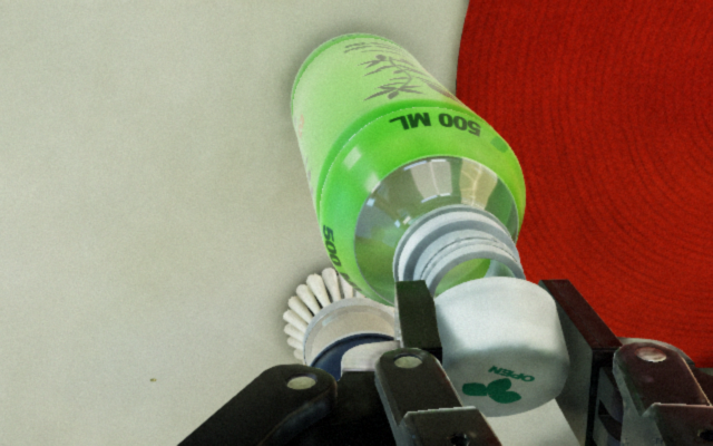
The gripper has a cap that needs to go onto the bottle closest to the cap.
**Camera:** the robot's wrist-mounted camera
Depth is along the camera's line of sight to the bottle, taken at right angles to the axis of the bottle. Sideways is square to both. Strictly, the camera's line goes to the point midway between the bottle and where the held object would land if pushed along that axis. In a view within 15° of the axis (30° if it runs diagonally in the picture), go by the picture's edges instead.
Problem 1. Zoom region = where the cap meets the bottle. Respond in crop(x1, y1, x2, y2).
crop(390, 166, 670, 446)
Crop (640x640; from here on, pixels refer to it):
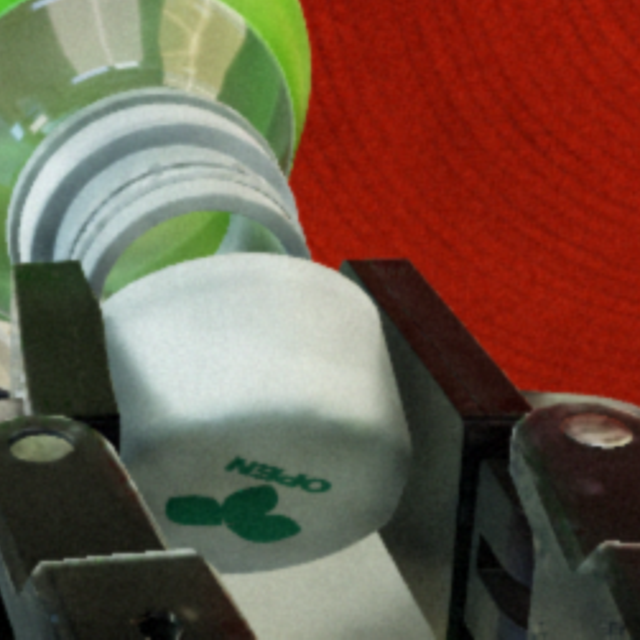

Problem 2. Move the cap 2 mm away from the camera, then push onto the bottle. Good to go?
No. Tilt the cap's tail end 16.9° right and 17.6° towards the camera, pivoting on its leading end. Then make that move, and push it straight on.

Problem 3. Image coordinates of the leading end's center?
(224, 344)

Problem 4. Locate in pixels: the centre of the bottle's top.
(198, 303)

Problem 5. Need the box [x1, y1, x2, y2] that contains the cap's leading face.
[71, 246, 380, 430]

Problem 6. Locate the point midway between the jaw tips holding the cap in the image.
(206, 350)

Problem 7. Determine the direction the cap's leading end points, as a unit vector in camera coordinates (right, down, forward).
[-0.02, -0.72, 0.69]

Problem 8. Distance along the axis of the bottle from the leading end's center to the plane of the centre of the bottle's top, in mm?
12 mm

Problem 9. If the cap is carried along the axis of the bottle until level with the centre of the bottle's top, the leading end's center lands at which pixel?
(190, 288)

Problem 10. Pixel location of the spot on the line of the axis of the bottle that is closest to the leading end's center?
(232, 360)

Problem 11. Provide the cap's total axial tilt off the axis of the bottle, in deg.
24.3°
